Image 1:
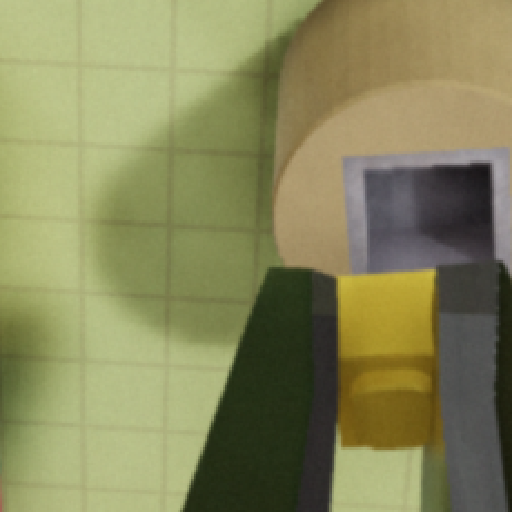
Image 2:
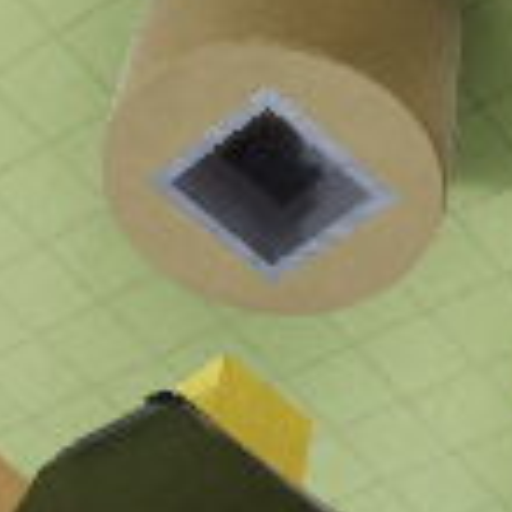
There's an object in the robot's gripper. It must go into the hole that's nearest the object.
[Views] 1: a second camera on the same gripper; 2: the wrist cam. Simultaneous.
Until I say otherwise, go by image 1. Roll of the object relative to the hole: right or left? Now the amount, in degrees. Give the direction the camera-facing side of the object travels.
Left, 1 deg

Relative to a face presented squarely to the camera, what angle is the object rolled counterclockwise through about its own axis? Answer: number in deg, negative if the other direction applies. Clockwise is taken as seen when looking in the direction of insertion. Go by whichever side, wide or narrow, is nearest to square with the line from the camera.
4

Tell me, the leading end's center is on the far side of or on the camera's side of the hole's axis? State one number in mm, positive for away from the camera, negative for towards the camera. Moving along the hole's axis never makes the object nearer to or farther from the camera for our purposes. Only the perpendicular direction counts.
-3.7

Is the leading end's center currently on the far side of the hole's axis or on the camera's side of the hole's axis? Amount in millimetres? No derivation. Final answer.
Camera's side, 3.7 mm

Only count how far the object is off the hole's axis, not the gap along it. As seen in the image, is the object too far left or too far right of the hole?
Too far left

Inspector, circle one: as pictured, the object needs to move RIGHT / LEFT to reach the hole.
Right

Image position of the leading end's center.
(391, 317)

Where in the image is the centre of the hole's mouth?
(428, 221)

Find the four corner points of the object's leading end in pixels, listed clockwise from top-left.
(331, 277), (443, 269), (450, 357), (342, 364)

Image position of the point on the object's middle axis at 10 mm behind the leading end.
(393, 406)

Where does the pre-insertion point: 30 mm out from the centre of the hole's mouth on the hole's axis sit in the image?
(440, 472)

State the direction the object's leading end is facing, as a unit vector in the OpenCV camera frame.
[0.06, -0.58, 0.81]

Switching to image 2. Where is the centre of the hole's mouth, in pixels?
(270, 189)

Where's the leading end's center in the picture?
(228, 413)

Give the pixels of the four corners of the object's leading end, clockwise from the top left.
(146, 407), (223, 353), (312, 419), (232, 469)

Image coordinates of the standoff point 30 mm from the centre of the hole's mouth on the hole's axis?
(206, 511)

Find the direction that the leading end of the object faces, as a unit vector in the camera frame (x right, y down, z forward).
[0.16, -0.65, 0.74]

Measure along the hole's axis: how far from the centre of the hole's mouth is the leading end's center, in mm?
17.5 mm

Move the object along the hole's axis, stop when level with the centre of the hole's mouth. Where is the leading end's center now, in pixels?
(262, 239)

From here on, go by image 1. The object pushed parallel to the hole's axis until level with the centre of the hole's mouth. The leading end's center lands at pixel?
(389, 183)

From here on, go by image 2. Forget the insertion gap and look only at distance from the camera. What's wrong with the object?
Too far from the camera.

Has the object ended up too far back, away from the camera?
Yes
